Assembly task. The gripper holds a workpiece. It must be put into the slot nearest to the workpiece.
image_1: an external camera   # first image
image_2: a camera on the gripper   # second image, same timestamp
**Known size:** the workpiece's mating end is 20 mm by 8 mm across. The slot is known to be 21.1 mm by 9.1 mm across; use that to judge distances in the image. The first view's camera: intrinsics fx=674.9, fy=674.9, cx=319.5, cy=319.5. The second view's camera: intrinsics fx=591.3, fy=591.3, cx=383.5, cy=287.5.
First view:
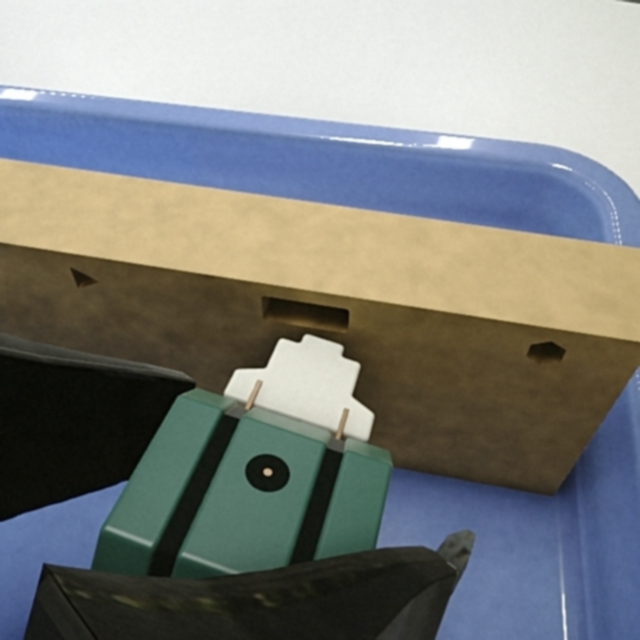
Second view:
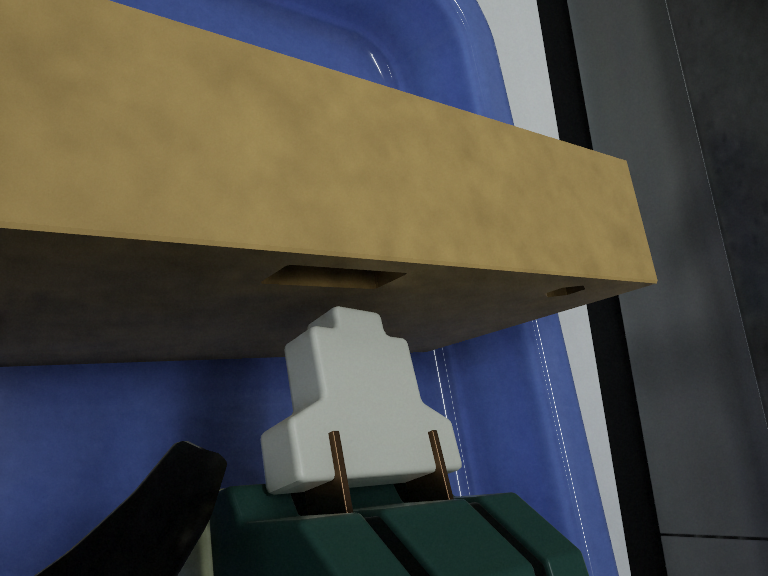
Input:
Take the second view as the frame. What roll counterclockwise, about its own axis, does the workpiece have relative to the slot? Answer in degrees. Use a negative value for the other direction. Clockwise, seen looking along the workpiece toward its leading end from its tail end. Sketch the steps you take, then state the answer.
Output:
Across its leading end, its midline runs from (318, 314) to (366, 321)
Matched to the slot, that would run from (316, 316) to (368, 320)
So it's rolled about 8° clockwise
=> -8
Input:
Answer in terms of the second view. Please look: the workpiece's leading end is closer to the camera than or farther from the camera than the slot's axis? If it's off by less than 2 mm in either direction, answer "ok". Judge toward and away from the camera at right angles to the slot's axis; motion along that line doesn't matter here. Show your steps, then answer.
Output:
The second view: leading end at (343, 318), slot at (336, 278)
The first view: leading end at (321, 350), slot at (305, 314)
Let g be the gap along the axis, d the offset away from the second view's camera, and s the offset to the right in the second view
s ≈ 0.3 mm
In the second view it looks 6.6 mm out along the axis: 0.96 g + 0.27 d = 6.6
In the first view it looks 6.2 mm across the axis (right is positive): 0.7 d + 0.72 s = 6.2
Solving: g = 4.5 mm, d = 8.5 mm
=> farther
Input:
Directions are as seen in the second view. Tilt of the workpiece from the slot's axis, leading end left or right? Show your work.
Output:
Leading end at (343, 318)
30 mm back along its center line: (380, 510)
If it were straight, that would be at (367, 512)
The difference has a component of 12.9 px right
At about 6.87 px/mm, that's 12.9 / 6.87 = 1.9 mm
Its tail end leans asin(1.9 / 30) = 4° that way, so its leading end points left
=> left
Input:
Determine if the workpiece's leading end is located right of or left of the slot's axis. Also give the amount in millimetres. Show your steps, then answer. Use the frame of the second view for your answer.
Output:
Leading end at (343, 318), slot at (336, 278)
Gap along the axis ≈ 4.5 mm
Pushed straight in, it lands at (340, 291)
Its miss has a component of 2.1 px right
Scale that way ≈ 6.36 px/mm
Offset = 2.1 / 6.36 = 0.3 mm
=> right, 0.3 mm
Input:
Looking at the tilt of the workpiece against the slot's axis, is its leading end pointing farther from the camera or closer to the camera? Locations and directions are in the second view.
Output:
farther
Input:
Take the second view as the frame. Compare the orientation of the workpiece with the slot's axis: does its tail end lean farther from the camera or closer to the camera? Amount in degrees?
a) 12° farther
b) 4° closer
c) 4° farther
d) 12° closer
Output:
d
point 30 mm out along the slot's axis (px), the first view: (275, 422)
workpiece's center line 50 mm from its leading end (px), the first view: (256, 523)
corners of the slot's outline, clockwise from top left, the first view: (261, 295), (349, 309), (347, 333), (263, 319)
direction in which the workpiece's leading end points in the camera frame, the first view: [0.25, -0.61, 0.75]
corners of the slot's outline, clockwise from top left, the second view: (258, 283), (287, 264), (409, 273), (375, 289)
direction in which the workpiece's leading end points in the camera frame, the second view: [-0.20, -0.88, 0.43]
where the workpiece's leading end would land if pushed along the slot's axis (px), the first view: (325, 335)
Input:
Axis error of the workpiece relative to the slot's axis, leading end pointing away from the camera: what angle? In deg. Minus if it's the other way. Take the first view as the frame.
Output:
11
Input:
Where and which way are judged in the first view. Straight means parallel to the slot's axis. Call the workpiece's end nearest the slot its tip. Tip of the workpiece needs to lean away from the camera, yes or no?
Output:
No
